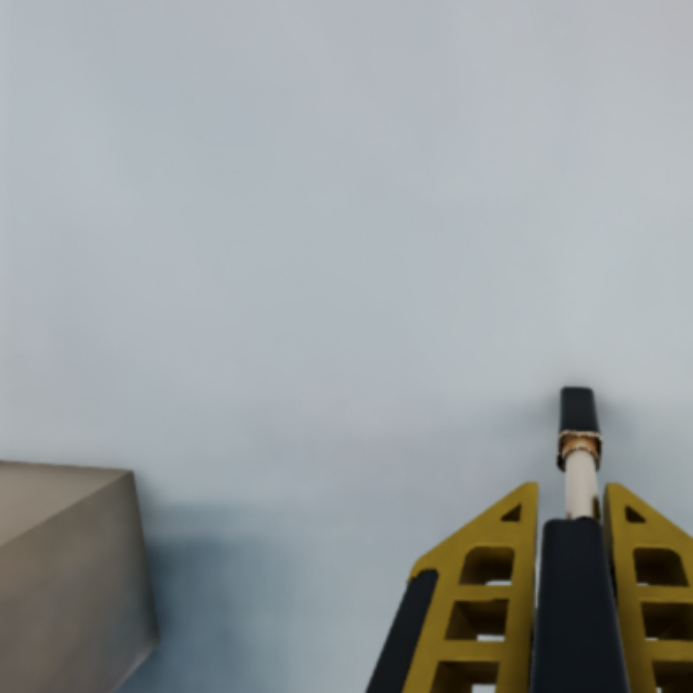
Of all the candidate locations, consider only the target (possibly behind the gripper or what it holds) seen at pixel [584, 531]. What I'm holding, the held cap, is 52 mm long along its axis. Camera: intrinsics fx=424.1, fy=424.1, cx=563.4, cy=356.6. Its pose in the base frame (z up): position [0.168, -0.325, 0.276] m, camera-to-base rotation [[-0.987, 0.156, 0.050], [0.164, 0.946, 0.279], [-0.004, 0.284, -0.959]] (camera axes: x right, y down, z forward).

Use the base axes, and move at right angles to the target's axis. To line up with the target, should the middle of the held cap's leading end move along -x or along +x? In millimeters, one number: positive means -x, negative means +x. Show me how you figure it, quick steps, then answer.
Move right ≈ 3.2 mm, along [-0.99, 0.12, 0.00]
Move to the far side ≈ -3.3 mm, along [0.12, 0.99, 0.00]
x: 3.2 × -0.99 + -3.3 × 0.12 = -3.6 mm
Answer: 3.6
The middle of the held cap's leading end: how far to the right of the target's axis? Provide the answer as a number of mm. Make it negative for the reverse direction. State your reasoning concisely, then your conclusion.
Leading end at (572, 546), target at (584, 531)
Gap along the axis ≈ 1.2 mm
Pushed straight on, it lands at (571, 543)
Its miss has a component of 12.7 px left
Scale that way ≈ 3.99 px/mm
Offset = 12.7 / 3.99 = 3.2 mm
Answer: -3.2
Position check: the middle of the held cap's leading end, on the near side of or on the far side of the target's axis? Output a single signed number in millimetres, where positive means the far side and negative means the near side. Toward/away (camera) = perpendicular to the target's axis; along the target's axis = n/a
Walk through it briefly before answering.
Leading end at (572, 546), target at (584, 531)
Gap along the axis ≈ 1.2 mm
Pushed straight on, it lands at (571, 543)
Its miss has a component of 11.0 px to the far side
Scale that way ≈ 3.35 px/mm
Offset = 11.0 / 3.35 = 3.3 mm
Answer: 3.3
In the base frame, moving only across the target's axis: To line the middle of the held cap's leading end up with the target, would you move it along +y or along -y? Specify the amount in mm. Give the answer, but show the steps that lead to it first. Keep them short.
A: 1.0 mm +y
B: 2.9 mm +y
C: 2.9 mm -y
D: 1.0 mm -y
Move right ≈ 3.2 mm, along [-0.99, 0.12, 0.00]
Move to the far side ≈ -3.3 mm, along [0.12, 0.99, 0.00]
y: 3.2 × 0.12 + -3.3 × 0.99 = -2.9 mm
Answer: C
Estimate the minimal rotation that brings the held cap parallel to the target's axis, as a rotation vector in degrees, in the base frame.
[-8, 2, 0]
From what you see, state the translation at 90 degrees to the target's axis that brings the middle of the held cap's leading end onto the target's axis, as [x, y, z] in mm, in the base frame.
[-3.6, -2.9, 0.0]
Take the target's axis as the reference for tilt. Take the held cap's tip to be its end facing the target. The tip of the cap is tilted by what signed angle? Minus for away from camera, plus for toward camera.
-8°
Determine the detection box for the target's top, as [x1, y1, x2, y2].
[565, 516, 602, 547]
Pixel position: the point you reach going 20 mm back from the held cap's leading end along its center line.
(574, 605)
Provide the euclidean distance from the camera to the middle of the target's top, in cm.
11.4 cm
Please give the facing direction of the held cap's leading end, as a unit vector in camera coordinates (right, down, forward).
[-0.01, -0.15, 0.99]
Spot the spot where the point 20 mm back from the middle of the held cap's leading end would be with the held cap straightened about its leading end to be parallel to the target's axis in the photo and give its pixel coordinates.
(573, 616)
